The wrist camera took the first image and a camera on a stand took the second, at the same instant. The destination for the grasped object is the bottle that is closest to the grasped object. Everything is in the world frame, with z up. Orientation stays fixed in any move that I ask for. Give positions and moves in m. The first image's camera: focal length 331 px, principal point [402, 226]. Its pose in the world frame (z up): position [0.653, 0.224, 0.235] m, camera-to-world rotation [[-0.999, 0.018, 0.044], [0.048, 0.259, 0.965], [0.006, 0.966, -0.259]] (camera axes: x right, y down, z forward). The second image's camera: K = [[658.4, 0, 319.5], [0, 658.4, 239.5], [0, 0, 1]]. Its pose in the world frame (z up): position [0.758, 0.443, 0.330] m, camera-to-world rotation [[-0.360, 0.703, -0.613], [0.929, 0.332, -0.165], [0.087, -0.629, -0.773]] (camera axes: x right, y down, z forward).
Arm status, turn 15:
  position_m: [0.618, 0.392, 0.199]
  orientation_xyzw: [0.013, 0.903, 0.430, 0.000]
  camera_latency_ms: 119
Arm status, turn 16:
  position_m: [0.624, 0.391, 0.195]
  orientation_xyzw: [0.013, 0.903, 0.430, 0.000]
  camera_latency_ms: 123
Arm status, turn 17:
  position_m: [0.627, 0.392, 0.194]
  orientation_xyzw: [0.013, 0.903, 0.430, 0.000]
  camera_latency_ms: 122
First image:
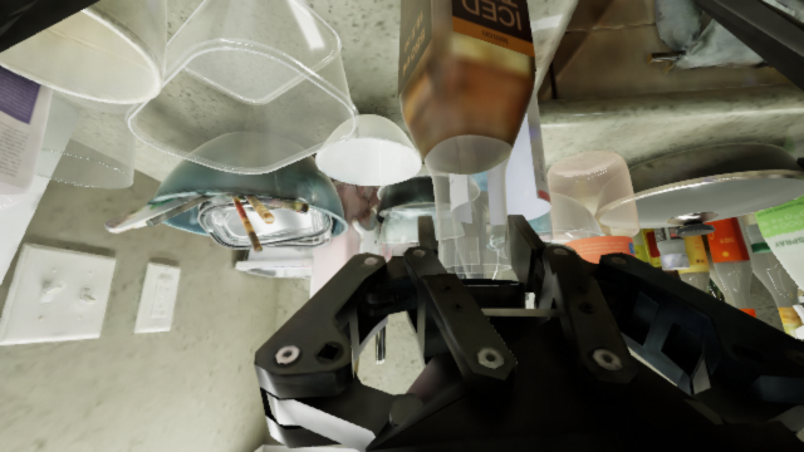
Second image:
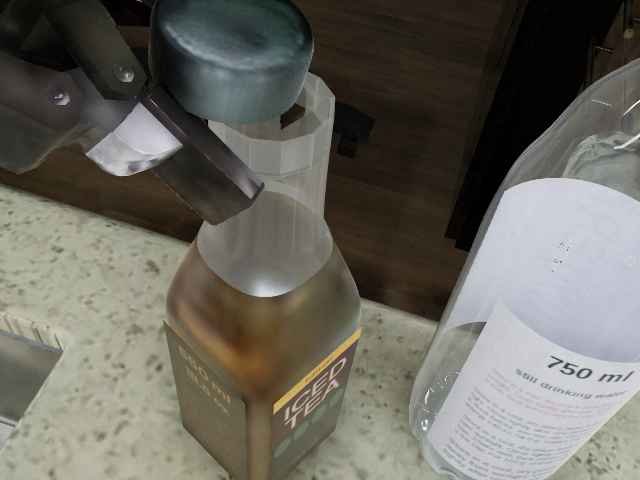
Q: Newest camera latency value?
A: 122 ms
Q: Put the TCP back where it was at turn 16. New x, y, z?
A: [0.624, 0.391, 0.195]
